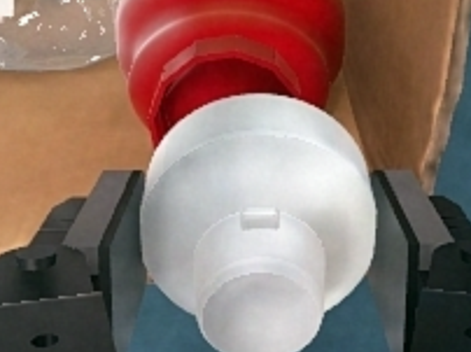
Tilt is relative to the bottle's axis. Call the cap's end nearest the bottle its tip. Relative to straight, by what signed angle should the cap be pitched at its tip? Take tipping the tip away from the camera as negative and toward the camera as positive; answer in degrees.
-7°
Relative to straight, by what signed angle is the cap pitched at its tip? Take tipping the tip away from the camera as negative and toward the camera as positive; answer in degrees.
+7°
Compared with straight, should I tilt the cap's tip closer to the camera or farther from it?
Farther from the camera.
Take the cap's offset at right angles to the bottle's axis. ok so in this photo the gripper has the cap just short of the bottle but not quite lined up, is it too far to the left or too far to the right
too far to the right
